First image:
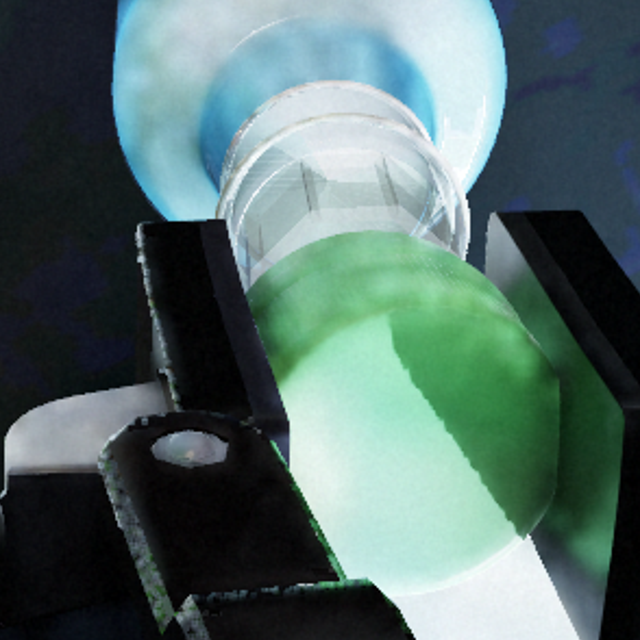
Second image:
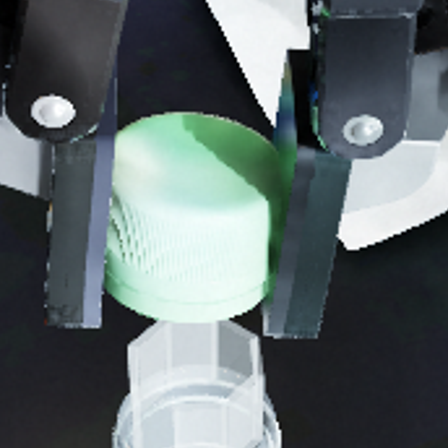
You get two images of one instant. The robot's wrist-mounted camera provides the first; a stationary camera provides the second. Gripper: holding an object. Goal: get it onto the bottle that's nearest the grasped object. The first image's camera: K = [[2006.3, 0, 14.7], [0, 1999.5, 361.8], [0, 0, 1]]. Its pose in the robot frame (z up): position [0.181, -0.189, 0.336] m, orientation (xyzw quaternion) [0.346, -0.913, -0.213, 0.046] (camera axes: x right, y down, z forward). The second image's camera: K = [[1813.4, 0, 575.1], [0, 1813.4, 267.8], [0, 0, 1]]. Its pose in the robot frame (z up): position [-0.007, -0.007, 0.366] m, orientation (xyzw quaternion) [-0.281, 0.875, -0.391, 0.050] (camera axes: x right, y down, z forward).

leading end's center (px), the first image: [362, 371]
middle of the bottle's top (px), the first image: [356, 304]
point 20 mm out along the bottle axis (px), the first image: [378, 398]
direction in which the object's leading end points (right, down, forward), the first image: [-0.03, -0.33, 0.94]
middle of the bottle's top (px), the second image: [195, 360]
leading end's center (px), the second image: [185, 266]
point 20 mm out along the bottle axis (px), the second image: [194, 265]
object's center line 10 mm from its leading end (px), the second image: [190, 211]
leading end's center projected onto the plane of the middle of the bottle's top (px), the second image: [186, 353]
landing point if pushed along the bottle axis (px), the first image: [343, 288]
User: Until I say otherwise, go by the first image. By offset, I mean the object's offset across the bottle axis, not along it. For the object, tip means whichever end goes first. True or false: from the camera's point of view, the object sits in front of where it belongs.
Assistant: True
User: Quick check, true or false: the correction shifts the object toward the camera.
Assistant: False
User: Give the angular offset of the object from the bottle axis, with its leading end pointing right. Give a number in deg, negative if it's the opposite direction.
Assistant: -7
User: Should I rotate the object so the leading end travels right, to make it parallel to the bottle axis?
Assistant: yes
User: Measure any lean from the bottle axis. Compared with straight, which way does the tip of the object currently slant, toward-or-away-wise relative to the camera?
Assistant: Away from the camera
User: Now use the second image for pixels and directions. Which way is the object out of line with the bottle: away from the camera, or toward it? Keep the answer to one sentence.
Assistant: It is out of line away from the camera.
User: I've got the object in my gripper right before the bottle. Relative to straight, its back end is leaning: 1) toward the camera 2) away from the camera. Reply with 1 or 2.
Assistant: 2
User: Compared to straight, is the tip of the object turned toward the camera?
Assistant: Yes
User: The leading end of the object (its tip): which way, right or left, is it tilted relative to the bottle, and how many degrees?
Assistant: Left, 5°
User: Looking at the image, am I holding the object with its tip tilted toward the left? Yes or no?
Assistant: Yes
